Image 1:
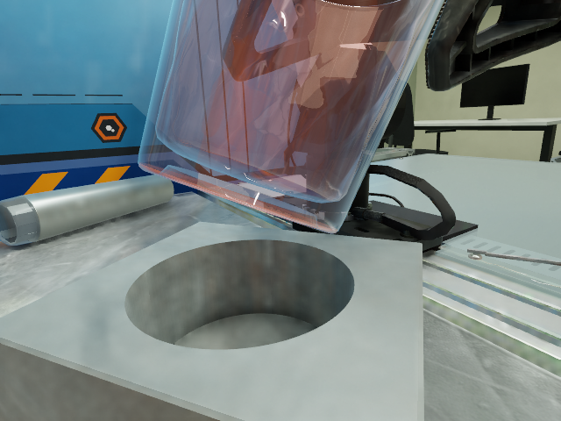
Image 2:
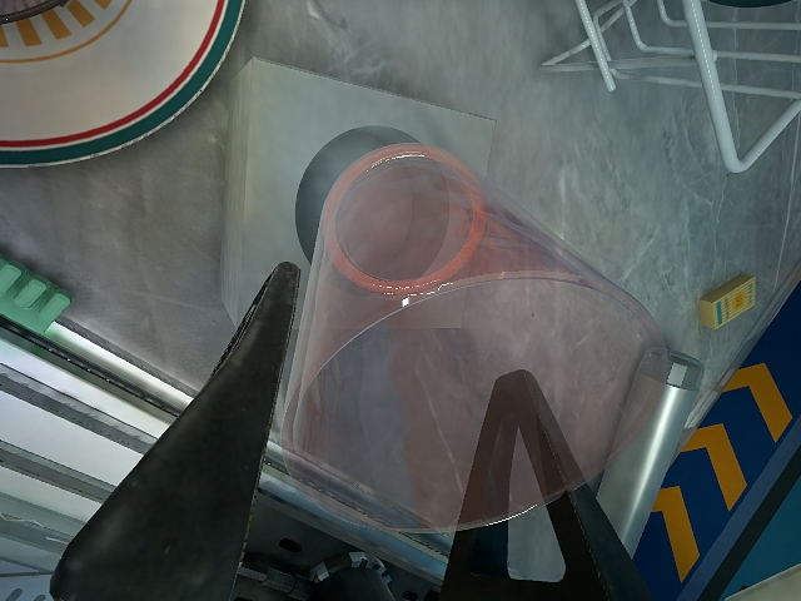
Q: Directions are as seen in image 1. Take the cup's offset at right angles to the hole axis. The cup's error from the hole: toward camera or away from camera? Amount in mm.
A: Away from camera, 0.9 mm.

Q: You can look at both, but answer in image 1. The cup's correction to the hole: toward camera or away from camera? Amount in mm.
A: Toward camera, 0.9 mm.

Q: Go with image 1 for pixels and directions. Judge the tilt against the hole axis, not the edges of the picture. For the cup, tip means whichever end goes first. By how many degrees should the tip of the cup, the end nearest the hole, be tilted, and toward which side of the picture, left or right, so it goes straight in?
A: 23° to the right

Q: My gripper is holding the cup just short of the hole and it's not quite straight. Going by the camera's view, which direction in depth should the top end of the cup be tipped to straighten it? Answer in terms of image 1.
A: Toward the camera

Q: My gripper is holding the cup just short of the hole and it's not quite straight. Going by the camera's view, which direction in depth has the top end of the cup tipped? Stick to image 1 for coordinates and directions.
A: Away from the camera

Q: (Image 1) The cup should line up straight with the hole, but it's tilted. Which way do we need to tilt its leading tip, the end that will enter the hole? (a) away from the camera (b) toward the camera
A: a
